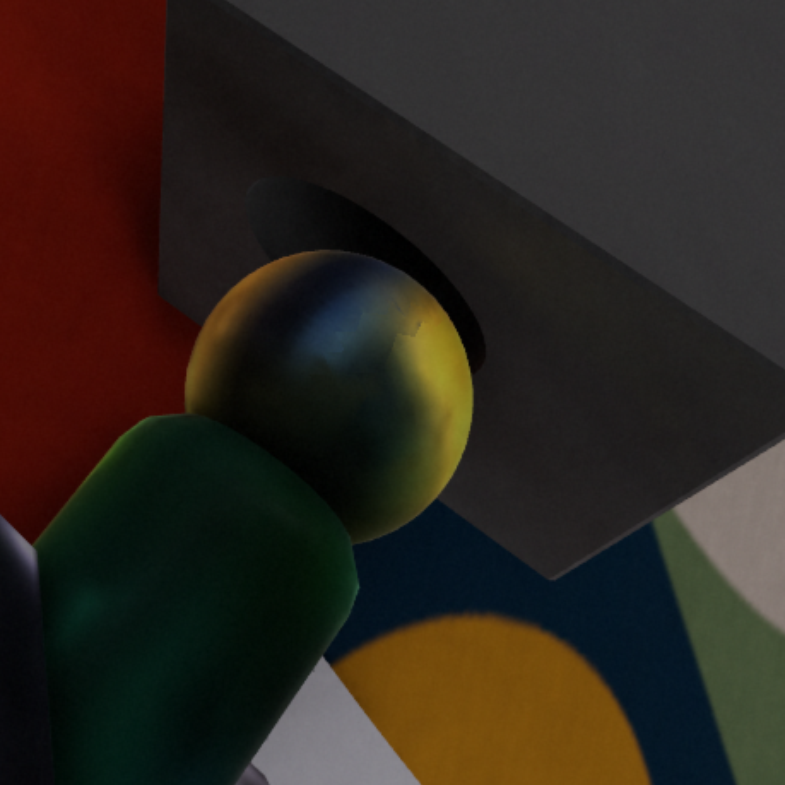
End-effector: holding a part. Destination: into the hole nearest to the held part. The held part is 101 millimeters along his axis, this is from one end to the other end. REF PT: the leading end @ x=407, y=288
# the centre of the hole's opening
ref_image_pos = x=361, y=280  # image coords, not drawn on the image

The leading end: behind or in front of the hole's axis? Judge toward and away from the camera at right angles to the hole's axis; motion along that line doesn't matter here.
In front
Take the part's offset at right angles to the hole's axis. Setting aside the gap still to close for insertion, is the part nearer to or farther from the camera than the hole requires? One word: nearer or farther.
nearer
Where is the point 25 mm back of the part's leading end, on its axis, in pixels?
x=248, y=504
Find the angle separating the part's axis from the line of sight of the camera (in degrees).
67°
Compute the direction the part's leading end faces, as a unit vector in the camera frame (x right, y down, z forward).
[0.59, -0.70, 0.39]
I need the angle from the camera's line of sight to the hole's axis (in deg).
67°
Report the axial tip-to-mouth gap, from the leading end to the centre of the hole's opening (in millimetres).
5.5 mm
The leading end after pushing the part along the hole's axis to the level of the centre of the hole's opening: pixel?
x=439, y=245
